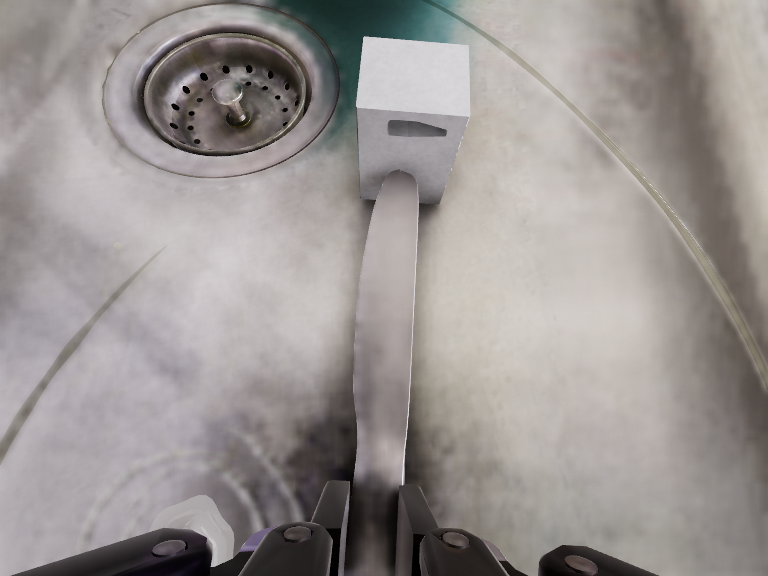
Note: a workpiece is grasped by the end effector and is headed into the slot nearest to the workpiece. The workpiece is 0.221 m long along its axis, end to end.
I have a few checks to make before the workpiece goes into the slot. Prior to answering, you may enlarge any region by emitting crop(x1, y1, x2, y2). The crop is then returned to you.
crop(300, 30, 550, 280)
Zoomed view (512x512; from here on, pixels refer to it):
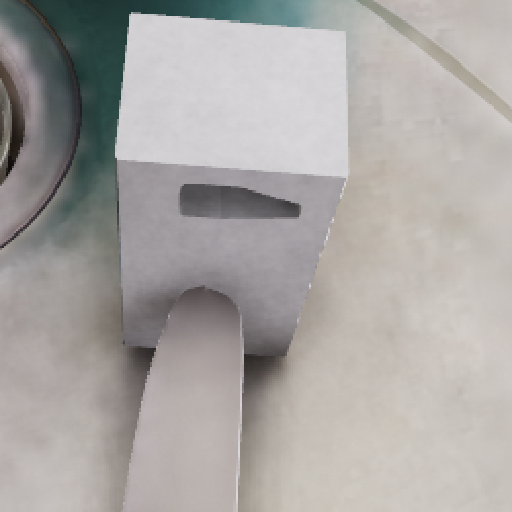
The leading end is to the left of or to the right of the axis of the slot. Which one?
left
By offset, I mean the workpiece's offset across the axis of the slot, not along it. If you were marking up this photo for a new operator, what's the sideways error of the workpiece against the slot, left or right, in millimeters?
Left, 5.2 mm
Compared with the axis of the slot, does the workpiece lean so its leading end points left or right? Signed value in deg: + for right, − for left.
1
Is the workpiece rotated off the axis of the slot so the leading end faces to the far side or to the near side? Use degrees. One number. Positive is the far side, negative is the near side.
0
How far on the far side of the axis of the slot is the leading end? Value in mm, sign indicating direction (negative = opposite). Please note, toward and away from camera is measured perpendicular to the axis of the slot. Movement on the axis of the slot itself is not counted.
20.1
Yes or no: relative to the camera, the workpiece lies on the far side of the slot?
Yes
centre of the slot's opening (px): [240, 204]
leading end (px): [206, 286]
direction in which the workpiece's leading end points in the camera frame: [0.07, -0.94, 0.32]
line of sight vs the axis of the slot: 47°
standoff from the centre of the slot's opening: 0.5 mm
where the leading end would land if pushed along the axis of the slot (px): [206, 284]
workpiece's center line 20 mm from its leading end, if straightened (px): [201, 381]
